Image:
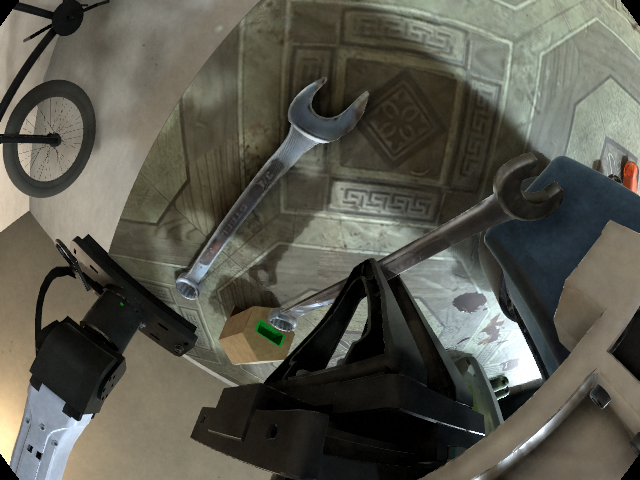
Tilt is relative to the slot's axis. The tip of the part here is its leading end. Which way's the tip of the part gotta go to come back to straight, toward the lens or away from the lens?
Toward

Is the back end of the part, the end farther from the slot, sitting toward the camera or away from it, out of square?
Toward the camera

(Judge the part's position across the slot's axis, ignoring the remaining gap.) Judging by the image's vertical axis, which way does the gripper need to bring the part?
Down

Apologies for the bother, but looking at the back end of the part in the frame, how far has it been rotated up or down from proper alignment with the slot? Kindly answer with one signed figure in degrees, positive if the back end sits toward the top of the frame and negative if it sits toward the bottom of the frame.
+2°

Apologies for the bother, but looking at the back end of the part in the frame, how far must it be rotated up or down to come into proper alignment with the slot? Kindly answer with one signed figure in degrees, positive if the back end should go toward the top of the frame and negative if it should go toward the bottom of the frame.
-2°
